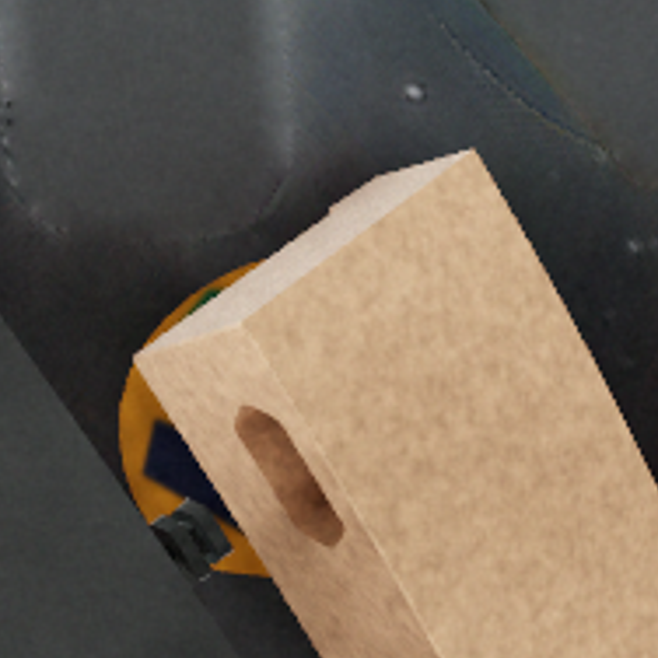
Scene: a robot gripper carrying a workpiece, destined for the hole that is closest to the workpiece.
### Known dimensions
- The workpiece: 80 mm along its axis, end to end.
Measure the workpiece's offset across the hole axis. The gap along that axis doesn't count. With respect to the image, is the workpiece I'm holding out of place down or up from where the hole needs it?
up
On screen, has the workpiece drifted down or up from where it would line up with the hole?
Up
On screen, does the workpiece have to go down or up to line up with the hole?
Down
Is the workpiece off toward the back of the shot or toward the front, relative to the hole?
Toward the front
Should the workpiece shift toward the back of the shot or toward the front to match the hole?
Toward the back
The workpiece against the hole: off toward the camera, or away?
toward the camera
